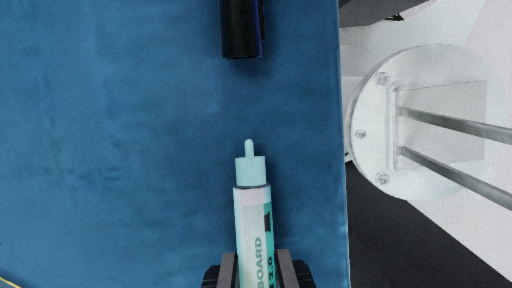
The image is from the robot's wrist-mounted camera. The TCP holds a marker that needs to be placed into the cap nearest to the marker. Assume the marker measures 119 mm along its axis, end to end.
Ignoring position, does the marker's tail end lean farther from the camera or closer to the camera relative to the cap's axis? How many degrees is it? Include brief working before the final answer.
Leading end at (248,139)
50 mm back along its center line: (256,255)
If it were straight, that would be at (256,245)
The difference has a component of 12.6 px closer to the camera
At about 1.24 px/mm, that's 12.6 / 1.24 = 10.2 mm
Its tail end leans asin(10.2 / 50) = 12° that way, so its leading end points farther from the camera
Final answer: closer, 12 deg
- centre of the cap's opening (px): (241,57)
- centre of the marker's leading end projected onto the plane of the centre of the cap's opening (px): (242,57)
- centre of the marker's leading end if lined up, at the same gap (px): (247,138)
